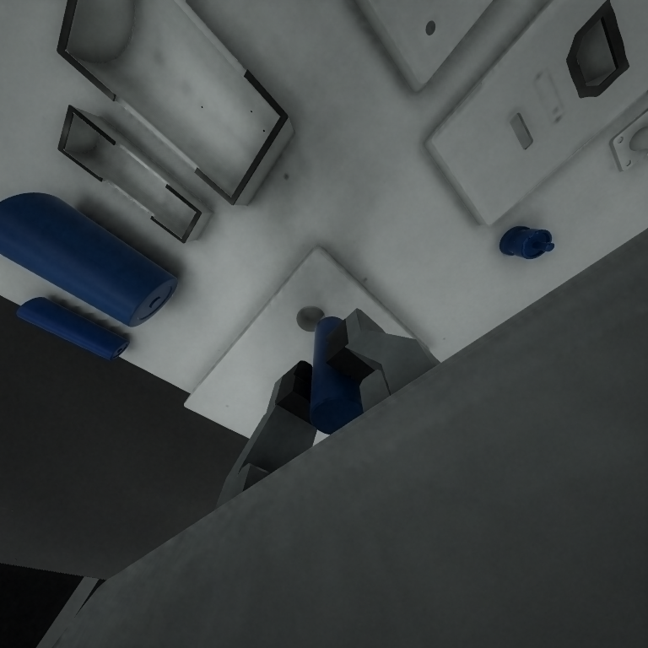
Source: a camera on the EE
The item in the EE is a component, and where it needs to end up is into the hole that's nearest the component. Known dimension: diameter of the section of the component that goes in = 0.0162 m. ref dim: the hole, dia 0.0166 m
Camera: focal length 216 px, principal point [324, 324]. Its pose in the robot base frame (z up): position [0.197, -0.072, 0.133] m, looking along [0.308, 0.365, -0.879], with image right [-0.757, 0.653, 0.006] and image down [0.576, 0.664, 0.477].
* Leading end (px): [331, 331]
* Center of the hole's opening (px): [311, 319]
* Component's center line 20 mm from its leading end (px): [333, 355]
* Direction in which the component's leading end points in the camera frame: [-0.01, -0.47, 0.88]
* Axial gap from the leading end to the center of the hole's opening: 20.9 mm
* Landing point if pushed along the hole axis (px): [330, 312]
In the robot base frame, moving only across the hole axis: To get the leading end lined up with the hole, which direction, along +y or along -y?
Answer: -y
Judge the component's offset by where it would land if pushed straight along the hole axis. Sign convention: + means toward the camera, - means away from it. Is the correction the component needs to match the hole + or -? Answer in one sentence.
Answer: The correction is -.
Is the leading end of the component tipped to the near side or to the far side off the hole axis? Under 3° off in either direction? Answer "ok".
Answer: ok
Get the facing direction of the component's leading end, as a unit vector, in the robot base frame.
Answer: [0.01, 0.01, -1.00]
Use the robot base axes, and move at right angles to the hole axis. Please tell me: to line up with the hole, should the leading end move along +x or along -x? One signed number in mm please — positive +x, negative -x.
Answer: 11.2
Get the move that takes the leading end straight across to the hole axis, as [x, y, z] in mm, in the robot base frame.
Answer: [11.2, -3.8, 0.0]
